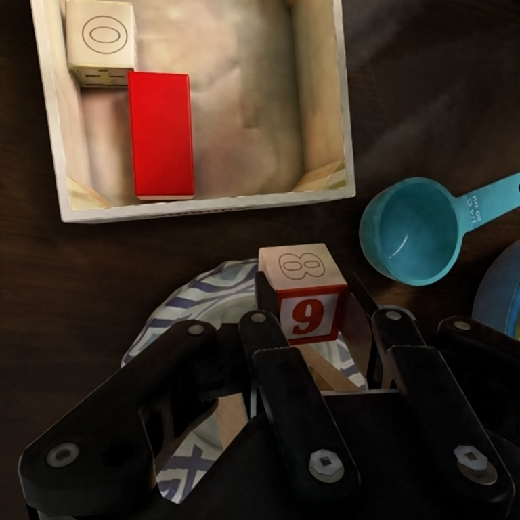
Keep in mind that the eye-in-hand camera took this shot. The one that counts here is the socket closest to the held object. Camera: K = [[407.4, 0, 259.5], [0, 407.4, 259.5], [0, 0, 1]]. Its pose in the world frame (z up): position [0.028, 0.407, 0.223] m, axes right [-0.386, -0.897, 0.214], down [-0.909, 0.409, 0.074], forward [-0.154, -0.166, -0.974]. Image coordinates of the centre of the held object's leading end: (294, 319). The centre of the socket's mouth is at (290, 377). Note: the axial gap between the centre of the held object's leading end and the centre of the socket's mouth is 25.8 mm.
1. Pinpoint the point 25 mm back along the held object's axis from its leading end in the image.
(300, 273)

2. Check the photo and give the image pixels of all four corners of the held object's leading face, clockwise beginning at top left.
(255, 300), (316, 294), (337, 340), (269, 348)

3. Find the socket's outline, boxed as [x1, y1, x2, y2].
[250, 366, 336, 392]

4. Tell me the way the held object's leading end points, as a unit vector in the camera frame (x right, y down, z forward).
[-0.04, 0.81, 0.58]

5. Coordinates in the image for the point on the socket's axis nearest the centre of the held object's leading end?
(295, 319)

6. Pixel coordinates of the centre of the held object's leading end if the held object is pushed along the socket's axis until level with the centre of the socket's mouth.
(290, 377)

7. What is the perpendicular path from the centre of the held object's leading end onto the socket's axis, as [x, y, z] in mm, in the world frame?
[-0.1, -0.2, 0.2]

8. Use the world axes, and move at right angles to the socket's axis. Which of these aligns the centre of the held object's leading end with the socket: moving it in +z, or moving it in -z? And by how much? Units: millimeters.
+z, 0.2 mm

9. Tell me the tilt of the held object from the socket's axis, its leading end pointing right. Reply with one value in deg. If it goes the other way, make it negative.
-2.0

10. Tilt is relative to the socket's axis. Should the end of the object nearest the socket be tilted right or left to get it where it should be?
right

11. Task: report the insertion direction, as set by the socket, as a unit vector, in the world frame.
[-0.89, 0.46, 0.00]

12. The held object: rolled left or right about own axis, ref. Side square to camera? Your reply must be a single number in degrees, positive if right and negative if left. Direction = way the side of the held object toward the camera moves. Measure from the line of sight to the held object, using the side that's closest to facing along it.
19.8

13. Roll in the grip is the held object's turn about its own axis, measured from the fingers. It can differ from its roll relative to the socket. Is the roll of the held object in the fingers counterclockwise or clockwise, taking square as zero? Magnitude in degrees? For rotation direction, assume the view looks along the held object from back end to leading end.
Counterclockwise, 7.9 degrees

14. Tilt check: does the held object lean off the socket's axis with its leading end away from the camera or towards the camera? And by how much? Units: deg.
Away, 32.2 degrees

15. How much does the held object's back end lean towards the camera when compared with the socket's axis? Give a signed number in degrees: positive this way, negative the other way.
32.2
